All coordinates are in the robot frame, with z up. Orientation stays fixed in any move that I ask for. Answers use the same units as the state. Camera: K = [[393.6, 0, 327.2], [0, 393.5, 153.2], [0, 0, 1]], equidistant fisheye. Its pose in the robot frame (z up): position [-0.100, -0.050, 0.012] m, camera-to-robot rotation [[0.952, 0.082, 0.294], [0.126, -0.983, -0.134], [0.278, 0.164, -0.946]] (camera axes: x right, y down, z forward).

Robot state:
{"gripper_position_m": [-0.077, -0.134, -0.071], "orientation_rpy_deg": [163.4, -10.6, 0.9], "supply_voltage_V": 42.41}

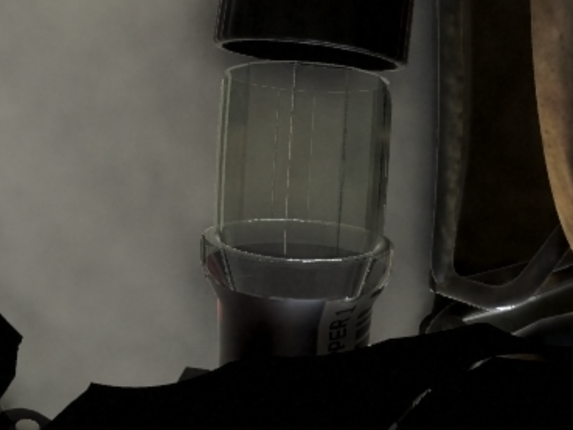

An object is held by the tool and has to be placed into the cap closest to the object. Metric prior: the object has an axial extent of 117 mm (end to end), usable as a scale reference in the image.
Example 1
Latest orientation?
[163.4, -10.6, 0.9]
